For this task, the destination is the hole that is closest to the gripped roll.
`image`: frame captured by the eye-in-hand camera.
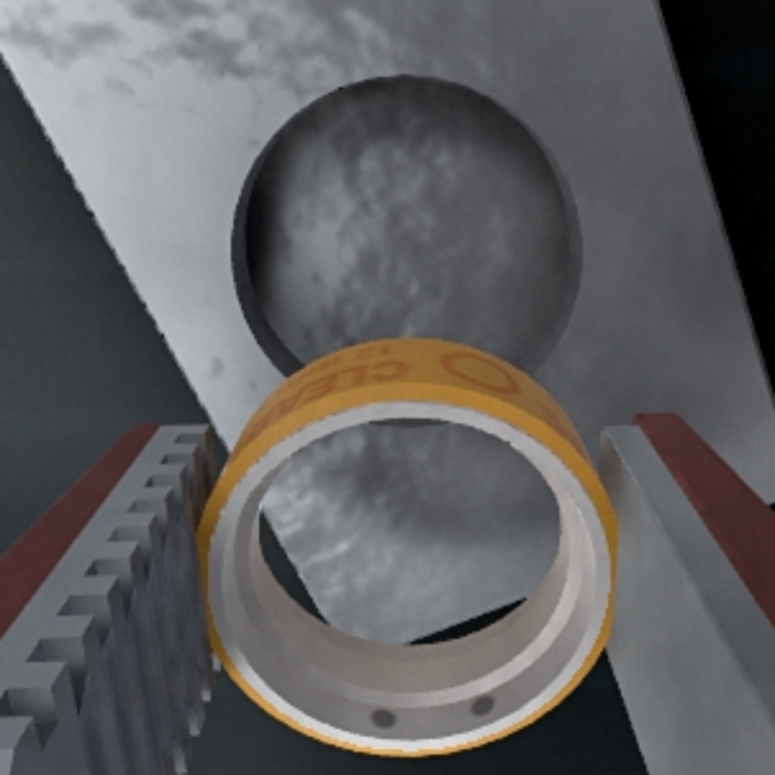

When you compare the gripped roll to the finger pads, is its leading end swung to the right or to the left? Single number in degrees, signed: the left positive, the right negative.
0
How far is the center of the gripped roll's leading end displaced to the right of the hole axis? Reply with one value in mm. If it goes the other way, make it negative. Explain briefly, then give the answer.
Leading end at (411, 513), hole at (408, 264)
Gap along the axis ≈ 16.0 mm
Pushed straight in, it lands at (410, 446)
Its miss has a component of 0.1 px to the right
Scale that way ≈ 9.42 px/mm
Offset = 0.1 / 9.42 = 0.0 mm
So: 0.0
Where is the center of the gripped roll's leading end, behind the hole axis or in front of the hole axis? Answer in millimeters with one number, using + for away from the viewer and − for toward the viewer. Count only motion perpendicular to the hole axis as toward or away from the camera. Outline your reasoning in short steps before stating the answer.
Leading end at (411, 513), hole at (408, 264)
Gap along the axis ≈ 16.0 mm
Pushed straight in, it lands at (410, 446)
Its miss has a component of 181.3 px away from the viewer
Scale that way ≈ 9.02 px/mm
Offset = 181.3 / 9.02 = 20.1 mm
So: 20.1
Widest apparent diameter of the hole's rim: 354 px
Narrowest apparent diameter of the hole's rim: 349 px
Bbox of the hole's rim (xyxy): [231, 75, 581, 427]
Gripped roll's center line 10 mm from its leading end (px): (410, 568)
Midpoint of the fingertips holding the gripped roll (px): (410, 522)
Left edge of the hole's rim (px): (231, 265)
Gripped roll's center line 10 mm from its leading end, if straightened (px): (411, 569)
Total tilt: 0 deg
